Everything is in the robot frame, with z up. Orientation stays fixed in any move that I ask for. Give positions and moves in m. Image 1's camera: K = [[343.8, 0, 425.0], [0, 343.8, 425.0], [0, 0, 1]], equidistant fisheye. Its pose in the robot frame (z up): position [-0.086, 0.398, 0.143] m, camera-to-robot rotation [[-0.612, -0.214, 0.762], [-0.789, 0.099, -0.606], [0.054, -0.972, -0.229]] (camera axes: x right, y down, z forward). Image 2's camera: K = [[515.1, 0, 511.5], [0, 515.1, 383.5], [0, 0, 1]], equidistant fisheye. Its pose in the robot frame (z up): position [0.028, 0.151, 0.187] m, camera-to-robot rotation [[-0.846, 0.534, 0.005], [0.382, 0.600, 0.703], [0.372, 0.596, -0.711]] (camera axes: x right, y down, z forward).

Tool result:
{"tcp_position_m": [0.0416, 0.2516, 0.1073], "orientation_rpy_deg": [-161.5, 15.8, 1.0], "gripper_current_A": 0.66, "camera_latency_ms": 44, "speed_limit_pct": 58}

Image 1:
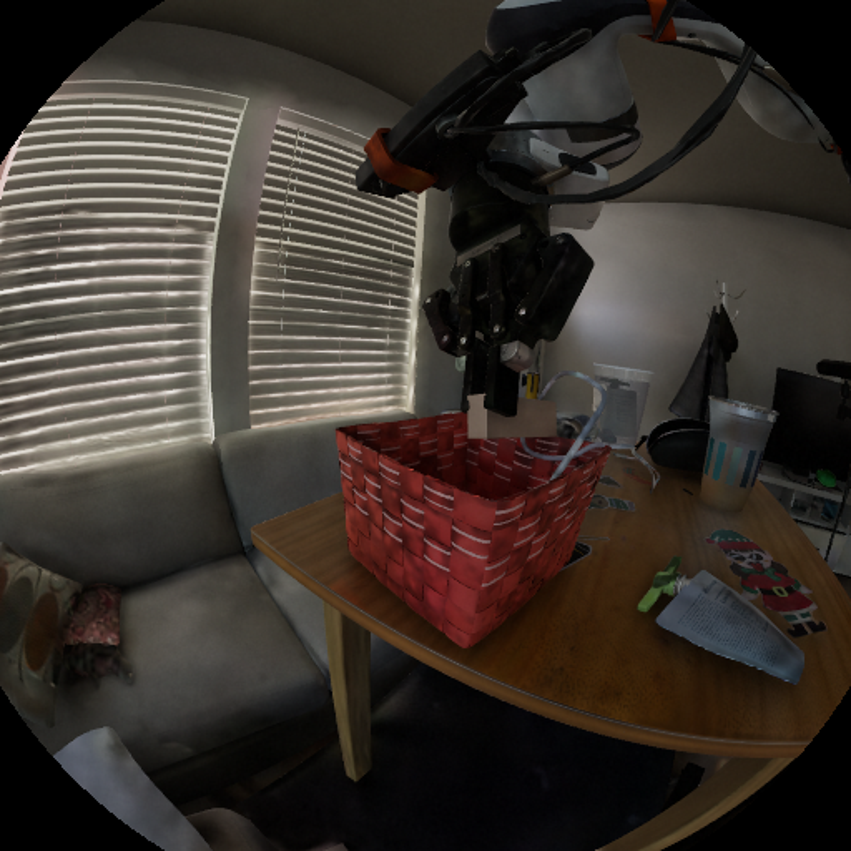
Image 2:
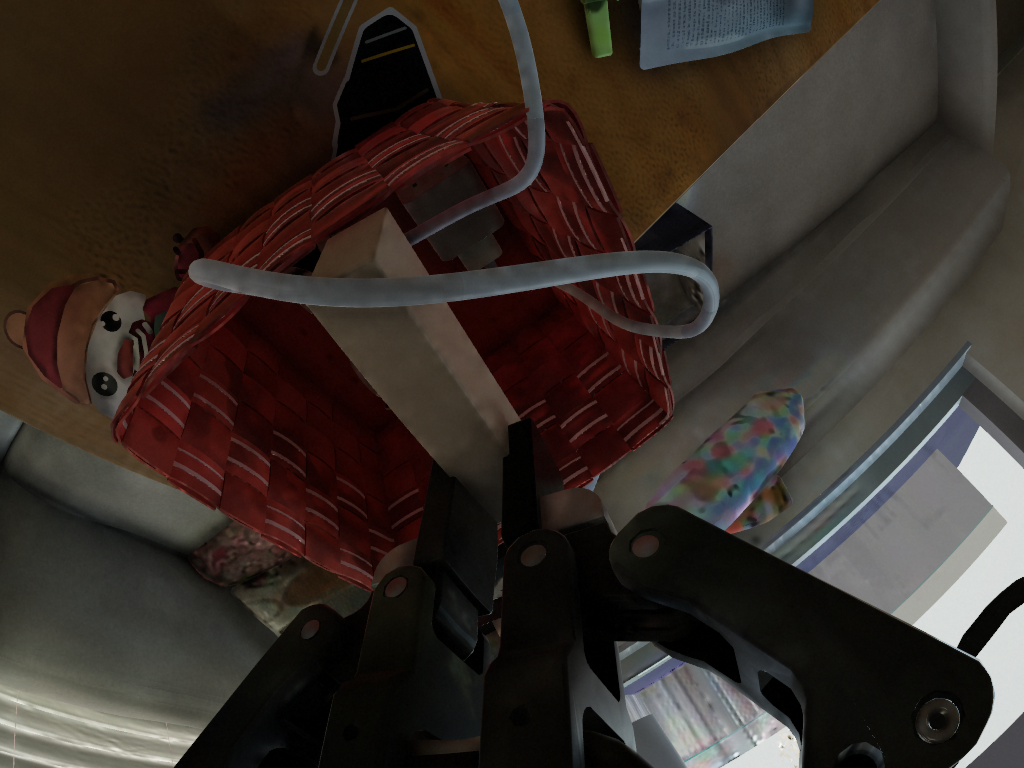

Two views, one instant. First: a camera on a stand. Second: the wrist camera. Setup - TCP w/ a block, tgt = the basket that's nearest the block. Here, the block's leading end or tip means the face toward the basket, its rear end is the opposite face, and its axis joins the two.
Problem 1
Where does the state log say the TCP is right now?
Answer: [0.0416, 0.2516, 0.1073]

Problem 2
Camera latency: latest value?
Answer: 44 ms

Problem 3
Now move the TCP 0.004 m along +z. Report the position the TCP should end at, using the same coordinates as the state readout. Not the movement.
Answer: [0.0416, 0.2516, 0.1113]
